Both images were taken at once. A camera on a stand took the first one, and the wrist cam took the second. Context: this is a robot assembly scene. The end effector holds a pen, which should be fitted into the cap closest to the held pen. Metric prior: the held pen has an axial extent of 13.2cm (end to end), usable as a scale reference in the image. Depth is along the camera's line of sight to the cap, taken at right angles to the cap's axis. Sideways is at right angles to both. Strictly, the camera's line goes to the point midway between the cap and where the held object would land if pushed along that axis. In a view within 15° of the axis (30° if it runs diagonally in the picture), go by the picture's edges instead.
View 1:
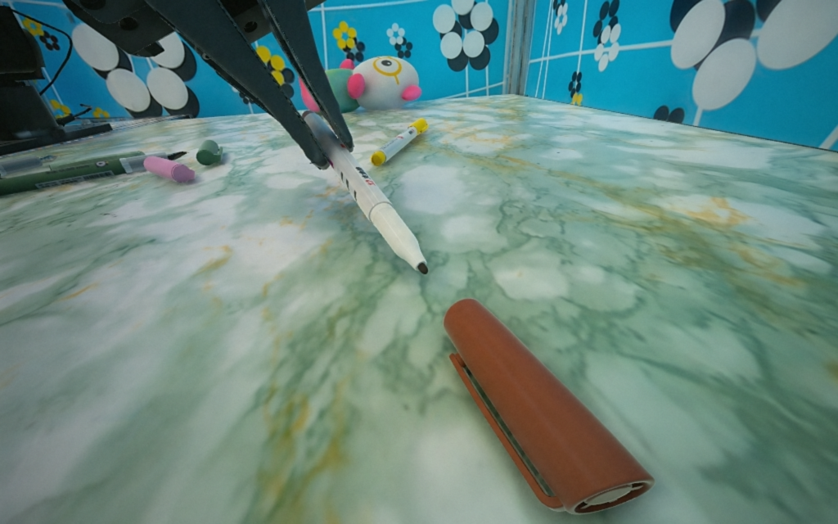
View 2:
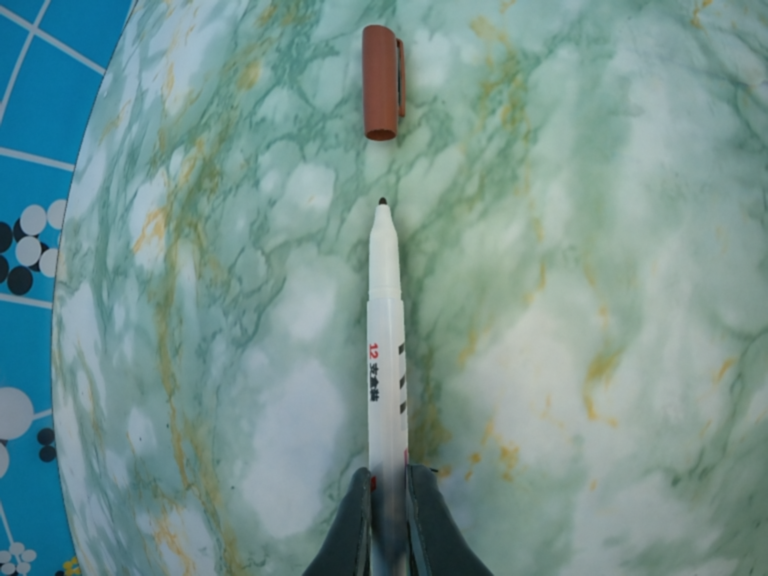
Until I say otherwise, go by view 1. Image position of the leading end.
x=426, y=273
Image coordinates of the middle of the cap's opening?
x=462, y=316
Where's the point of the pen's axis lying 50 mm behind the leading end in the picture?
x=363, y=190
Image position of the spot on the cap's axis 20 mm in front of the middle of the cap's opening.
x=428, y=275
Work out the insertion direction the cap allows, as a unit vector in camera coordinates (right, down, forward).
[0.38, 0.46, -0.81]
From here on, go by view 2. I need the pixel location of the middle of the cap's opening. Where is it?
x=380, y=135
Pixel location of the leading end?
x=382, y=197
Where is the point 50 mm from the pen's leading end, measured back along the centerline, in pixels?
x=386, y=364
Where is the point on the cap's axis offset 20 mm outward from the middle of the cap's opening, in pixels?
x=382, y=195
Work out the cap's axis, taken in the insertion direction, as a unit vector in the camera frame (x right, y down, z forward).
[-0.02, -1.00, 0.00]
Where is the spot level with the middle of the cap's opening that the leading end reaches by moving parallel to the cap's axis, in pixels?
x=381, y=134
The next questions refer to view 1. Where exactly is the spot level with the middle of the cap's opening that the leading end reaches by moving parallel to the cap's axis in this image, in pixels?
x=461, y=315
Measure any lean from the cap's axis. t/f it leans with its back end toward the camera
true
